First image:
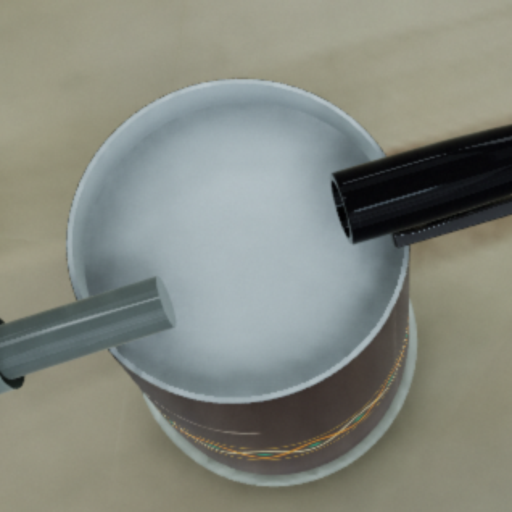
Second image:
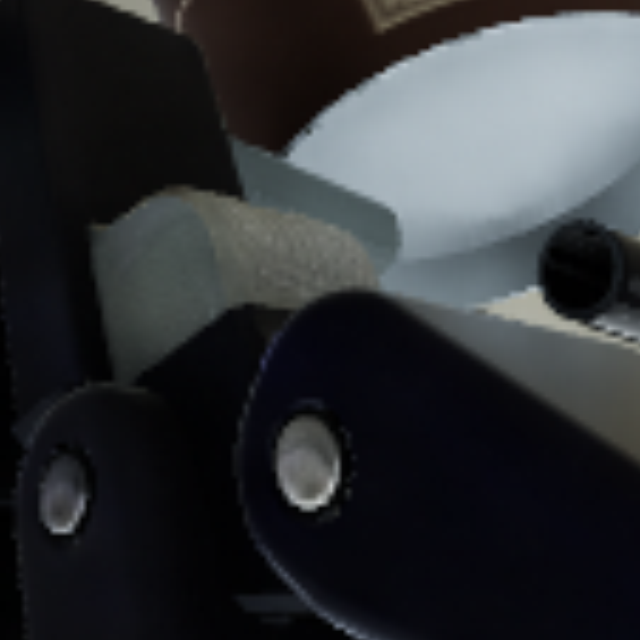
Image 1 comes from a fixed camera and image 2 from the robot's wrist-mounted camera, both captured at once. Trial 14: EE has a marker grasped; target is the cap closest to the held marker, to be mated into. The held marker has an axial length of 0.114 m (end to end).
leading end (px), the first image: (166, 301)
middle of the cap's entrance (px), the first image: (340, 209)
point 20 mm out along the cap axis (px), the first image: (228, 243)
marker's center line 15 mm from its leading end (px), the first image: (77, 329)
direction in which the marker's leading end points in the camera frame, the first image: [0.95, -0.31, 0.08]
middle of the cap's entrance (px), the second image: (578, 268)
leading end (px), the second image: (370, 241)
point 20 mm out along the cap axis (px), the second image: (481, 231)
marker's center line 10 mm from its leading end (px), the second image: (307, 216)
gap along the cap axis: 32.5 mm
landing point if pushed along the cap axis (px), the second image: (539, 300)
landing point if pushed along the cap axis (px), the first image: (353, 244)
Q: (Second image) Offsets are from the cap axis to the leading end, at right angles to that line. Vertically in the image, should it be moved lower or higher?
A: Higher
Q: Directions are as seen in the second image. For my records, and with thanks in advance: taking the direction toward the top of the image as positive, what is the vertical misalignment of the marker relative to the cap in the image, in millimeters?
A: -5.4 mm
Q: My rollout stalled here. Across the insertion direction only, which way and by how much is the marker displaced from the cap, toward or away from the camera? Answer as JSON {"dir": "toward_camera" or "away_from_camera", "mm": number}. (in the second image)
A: {"dir": "away_from_camera", "mm": 4.1}
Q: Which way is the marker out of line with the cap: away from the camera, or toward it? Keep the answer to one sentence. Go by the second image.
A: It is out of line away from the camera.
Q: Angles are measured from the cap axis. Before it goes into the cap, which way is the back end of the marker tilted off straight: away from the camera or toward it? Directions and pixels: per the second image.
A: The back end is tilted 1.9° away from the camera.
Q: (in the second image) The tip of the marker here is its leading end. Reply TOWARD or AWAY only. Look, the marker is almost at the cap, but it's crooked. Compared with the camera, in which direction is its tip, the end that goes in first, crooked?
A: TOWARD
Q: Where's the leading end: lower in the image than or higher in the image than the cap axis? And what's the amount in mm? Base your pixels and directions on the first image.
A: 6.3 mm lower
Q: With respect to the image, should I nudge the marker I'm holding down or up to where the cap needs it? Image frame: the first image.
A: up
